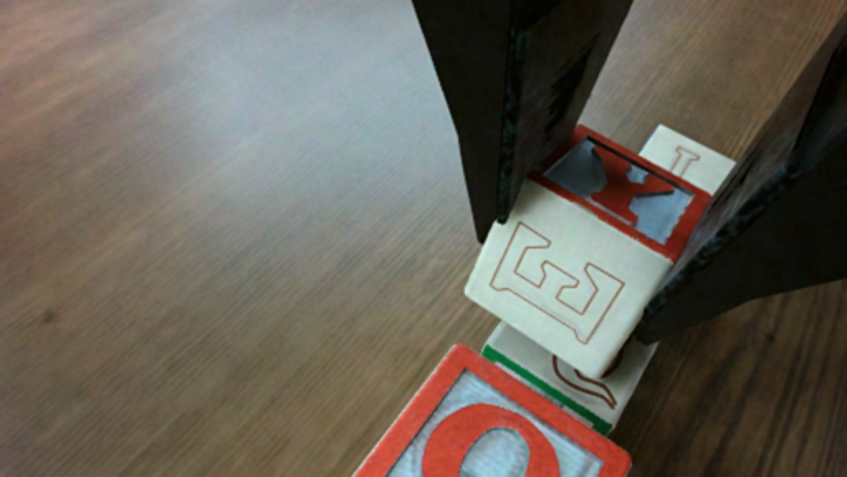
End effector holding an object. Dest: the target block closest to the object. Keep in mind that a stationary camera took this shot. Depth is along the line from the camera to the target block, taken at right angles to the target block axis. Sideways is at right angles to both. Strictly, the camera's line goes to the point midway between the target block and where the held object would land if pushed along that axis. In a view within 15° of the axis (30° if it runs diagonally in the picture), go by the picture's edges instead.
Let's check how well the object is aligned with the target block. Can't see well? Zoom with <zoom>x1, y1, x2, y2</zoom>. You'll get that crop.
<zoom>300, 67, 710, 477</zoom>
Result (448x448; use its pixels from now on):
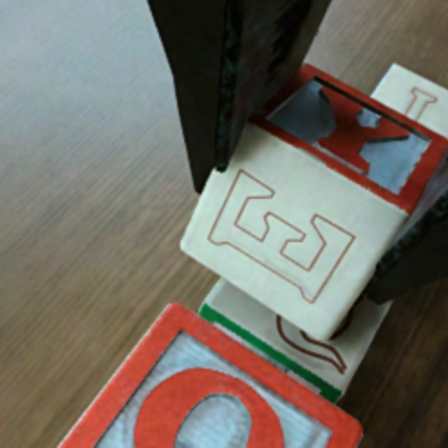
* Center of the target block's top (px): (307, 288)
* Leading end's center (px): (279, 255)
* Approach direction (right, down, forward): [-0.12, 0.61, 0.78]
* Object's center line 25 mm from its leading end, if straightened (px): (321, 171)
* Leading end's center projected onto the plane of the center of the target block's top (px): (273, 268)
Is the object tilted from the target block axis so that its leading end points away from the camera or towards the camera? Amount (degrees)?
Towards, 16 degrees
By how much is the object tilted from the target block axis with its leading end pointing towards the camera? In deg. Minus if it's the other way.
16
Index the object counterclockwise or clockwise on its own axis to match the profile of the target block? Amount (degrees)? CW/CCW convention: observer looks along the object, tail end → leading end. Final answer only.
Counterclockwise, 1 degree
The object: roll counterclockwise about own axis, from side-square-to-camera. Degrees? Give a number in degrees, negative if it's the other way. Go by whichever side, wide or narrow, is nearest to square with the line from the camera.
-5
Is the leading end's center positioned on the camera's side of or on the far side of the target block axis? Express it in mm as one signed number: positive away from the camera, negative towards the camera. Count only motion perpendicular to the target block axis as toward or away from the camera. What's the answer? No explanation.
0.4
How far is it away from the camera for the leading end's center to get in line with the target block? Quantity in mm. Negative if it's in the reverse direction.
-0.4
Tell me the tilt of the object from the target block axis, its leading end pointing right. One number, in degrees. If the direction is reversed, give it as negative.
-1
